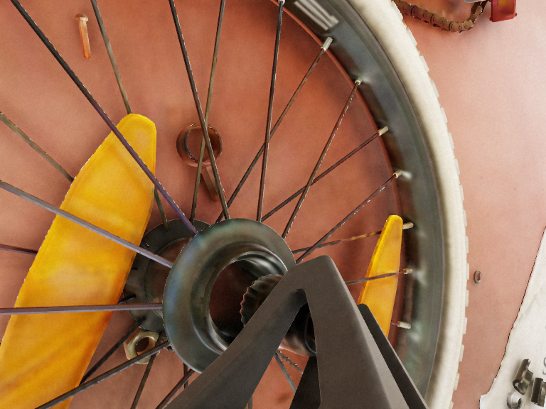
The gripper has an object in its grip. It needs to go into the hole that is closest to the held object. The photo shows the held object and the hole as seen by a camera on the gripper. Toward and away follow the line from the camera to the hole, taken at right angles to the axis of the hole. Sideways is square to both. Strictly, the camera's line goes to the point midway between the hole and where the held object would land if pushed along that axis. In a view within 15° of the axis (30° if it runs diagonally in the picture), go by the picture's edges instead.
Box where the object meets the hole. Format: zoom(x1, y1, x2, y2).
zoom(170, 229, 350, 409)
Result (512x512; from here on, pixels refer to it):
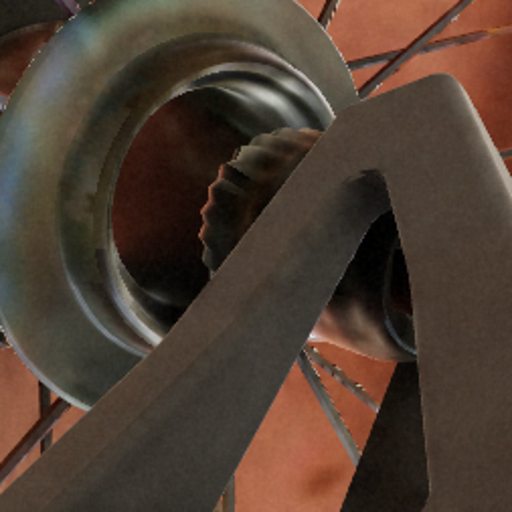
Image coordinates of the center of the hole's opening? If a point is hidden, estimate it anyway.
(235, 204)
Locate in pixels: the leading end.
(271, 219)
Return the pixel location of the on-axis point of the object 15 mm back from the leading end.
(347, 243)
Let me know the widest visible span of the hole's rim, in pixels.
279
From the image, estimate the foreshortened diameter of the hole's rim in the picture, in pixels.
221
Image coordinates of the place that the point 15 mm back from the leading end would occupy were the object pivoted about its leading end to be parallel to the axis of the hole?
(346, 245)
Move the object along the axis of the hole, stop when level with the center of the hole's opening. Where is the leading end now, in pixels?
(258, 215)
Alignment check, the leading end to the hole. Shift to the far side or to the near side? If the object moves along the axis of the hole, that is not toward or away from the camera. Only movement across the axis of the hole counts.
Near side
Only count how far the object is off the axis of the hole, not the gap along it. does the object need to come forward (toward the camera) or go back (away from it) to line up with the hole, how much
forward, 4.0 mm
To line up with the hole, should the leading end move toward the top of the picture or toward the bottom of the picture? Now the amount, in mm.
0.3 mm up
